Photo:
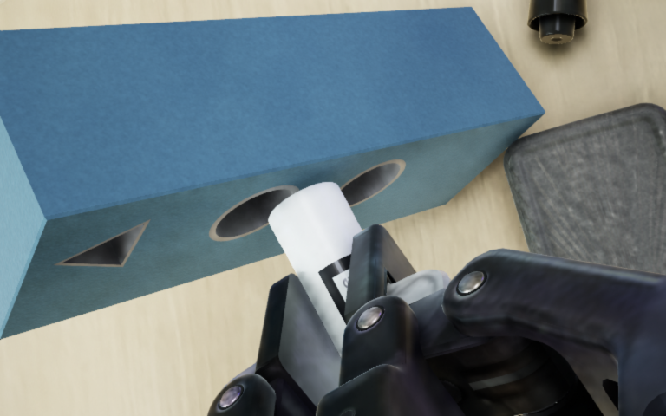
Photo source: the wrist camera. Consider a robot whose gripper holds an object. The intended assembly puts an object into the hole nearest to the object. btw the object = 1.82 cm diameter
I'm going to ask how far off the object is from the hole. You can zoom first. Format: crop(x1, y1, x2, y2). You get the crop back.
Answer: crop(210, 80, 460, 330)
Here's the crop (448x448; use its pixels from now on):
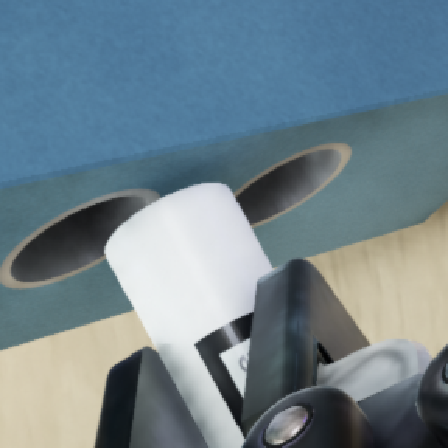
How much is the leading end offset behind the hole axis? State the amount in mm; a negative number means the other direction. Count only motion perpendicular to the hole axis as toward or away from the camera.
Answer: 3
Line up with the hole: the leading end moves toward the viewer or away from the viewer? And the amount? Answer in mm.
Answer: Toward, 3 mm
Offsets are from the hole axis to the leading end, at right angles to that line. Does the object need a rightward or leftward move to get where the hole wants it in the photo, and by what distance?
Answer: Leftward, 11 mm
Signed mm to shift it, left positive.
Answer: 11 mm
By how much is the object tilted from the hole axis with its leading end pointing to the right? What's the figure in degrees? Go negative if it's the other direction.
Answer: 1
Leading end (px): [166, 220]
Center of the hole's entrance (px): [81, 240]
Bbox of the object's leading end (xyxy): [103, 180, 229, 258]
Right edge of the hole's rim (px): [149, 203]
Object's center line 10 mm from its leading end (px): [202, 286]
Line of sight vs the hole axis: 70 degrees
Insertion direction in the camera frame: [-0.48, -0.83, 0.29]
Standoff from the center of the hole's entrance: 2 mm
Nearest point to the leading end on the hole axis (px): [89, 255]
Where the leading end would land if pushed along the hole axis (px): [158, 205]
